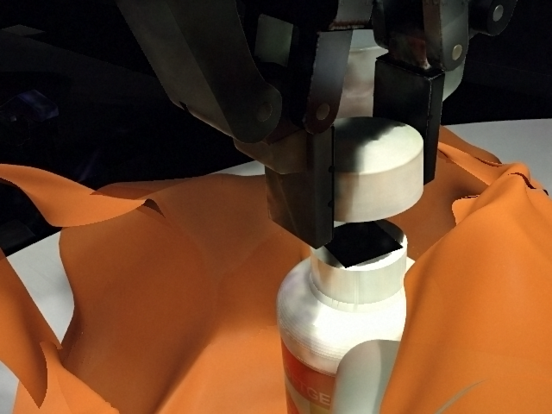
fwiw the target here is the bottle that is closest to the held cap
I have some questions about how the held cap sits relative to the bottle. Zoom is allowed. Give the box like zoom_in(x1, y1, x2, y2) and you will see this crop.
zoom_in(230, 110, 470, 350)
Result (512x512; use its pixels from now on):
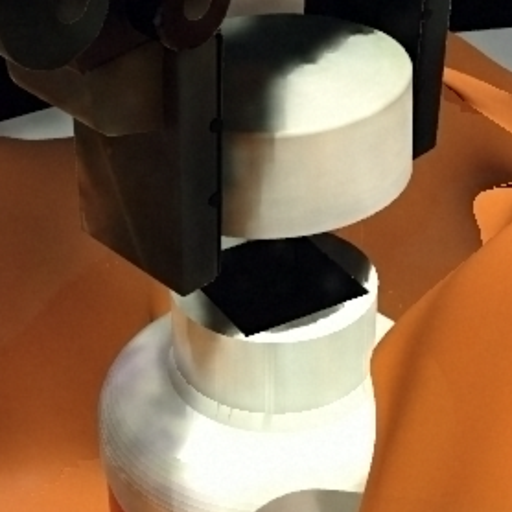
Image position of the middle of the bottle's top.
(272, 279)
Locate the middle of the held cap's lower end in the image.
(270, 166)
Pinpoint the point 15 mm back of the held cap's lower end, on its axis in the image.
(265, 70)
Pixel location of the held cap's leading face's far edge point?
(270, 105)
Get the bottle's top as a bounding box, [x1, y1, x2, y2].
[170, 223, 377, 342]
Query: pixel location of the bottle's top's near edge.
(273, 343)
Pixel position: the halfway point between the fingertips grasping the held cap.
(262, 195)
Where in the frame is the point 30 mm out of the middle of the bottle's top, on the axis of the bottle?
(271, 100)
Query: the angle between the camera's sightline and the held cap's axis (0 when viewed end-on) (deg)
61°
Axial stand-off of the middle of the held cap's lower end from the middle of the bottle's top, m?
0.019 m
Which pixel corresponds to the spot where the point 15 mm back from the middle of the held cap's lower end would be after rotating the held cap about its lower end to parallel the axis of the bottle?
(270, 71)
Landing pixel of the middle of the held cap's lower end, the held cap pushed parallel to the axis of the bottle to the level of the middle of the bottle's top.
(271, 278)
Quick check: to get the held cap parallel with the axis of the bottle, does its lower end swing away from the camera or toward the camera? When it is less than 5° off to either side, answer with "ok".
ok
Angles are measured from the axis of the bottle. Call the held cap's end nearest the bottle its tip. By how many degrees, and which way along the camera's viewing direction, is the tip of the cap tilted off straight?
2° toward the camera
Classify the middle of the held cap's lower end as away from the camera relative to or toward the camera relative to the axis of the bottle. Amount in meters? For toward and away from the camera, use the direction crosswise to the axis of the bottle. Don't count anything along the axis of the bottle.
0.000 m
